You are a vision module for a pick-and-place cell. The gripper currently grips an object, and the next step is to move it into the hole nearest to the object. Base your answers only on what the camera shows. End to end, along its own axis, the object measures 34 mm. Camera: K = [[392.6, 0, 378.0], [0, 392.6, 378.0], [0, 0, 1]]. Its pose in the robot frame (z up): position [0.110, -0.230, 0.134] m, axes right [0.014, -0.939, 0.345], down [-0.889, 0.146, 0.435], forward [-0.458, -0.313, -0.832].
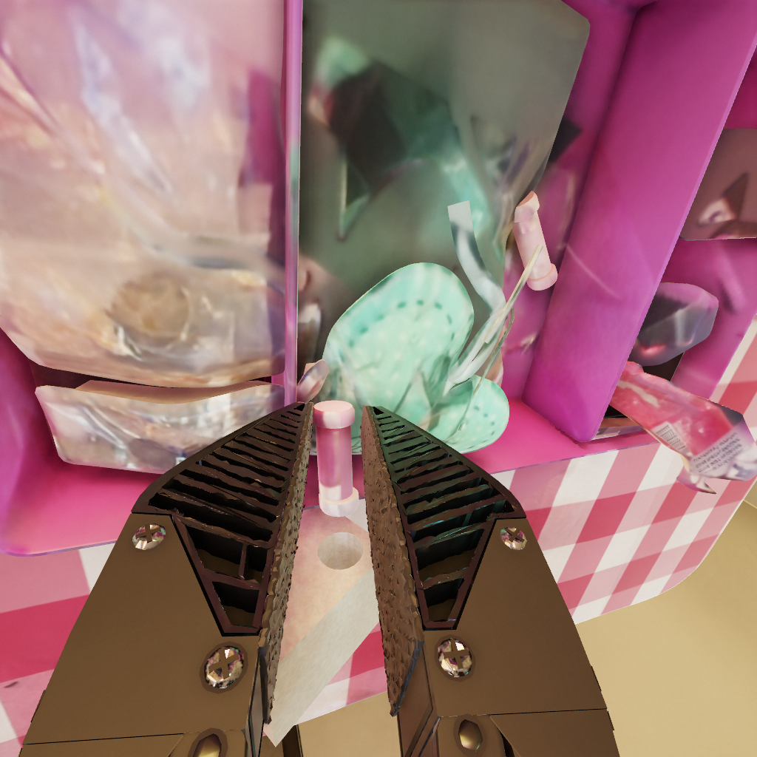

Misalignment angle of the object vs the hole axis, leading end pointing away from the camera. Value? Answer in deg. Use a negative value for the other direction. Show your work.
If it were straight, the object would be seen about 45° from end-on
It's seen about 58° from end-on
Its back end leans 58 - 45 = 13° farther from the camera, so its leading end points closer to the camera
Final answer: -13
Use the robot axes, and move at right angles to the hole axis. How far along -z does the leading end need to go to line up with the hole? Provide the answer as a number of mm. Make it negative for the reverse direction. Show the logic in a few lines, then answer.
Move right ≈ -0.1 mm, along [-0.01, -0.97, 0.24]
Move farther from the camera ≈ -0.4 mm, along [0.00, -0.24, -0.97]
z: -0.1 × 0.24 + -0.4 × -0.97 = 0.4 mm
Final answer: -0.4
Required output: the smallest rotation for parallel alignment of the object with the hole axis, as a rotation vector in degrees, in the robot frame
[0, -13, 4]
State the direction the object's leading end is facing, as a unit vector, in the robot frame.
[-0.97, 0.08, 0.22]
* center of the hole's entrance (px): (340, 549)
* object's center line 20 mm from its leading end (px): (338, 448)
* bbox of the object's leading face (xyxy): [319, 496, 358, 518]
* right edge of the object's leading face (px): (358, 505)
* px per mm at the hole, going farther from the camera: 2.5
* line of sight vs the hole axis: 39°
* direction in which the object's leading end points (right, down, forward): [-0.02, 0.97, 0.23]
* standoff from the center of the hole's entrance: 19.5 mm
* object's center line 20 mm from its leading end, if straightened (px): (337, 456)
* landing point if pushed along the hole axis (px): (340, 549)
